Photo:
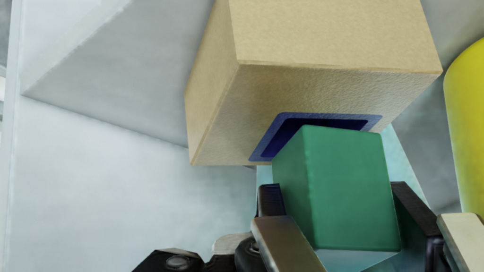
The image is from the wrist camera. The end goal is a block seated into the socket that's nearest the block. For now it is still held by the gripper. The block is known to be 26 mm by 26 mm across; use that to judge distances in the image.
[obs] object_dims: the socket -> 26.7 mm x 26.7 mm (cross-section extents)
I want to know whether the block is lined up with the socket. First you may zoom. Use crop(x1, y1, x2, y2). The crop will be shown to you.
crop(180, 52, 400, 272)
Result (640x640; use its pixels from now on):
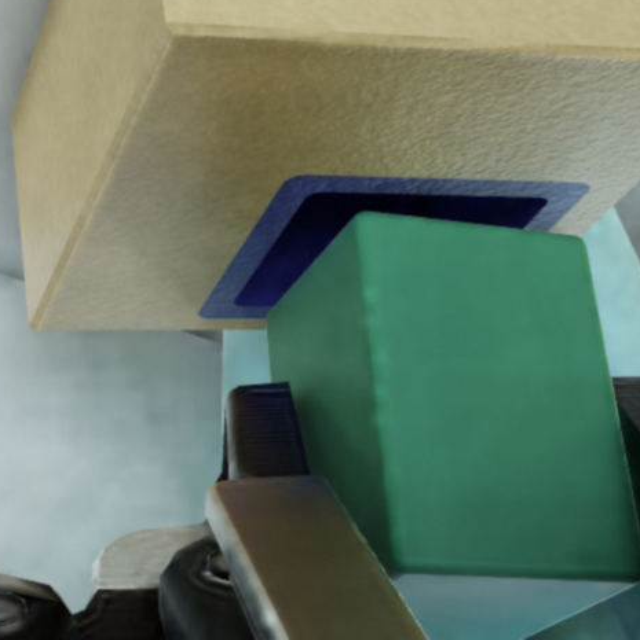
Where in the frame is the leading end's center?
[418, 275]
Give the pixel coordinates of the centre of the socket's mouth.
[384, 254]
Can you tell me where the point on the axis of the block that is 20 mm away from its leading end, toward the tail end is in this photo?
[442, 453]
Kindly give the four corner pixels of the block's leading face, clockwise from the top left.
[356, 205], [590, 232], [470, 334], [260, 314]
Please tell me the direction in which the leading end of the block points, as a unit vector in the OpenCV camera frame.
[-0.05, -0.89, 0.45]
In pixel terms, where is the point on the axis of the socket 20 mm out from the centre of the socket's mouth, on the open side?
[419, 429]
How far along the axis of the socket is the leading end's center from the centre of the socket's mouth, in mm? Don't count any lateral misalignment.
3 mm
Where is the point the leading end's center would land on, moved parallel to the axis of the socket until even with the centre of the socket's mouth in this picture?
[413, 249]
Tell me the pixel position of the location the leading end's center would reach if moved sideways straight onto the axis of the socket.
[389, 280]
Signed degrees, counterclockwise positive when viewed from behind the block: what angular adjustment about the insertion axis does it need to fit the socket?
+3
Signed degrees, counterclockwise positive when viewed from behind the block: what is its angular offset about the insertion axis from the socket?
-3
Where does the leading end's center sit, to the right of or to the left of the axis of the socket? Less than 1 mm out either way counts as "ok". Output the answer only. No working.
Right
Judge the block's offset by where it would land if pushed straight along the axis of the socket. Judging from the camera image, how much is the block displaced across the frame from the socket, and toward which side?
3 mm toward the right
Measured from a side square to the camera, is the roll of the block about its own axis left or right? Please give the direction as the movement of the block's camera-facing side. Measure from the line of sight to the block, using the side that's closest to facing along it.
Right
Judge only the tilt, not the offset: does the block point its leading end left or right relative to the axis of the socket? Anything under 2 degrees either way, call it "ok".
Right
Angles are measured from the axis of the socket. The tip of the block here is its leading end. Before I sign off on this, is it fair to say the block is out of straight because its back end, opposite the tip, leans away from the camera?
No
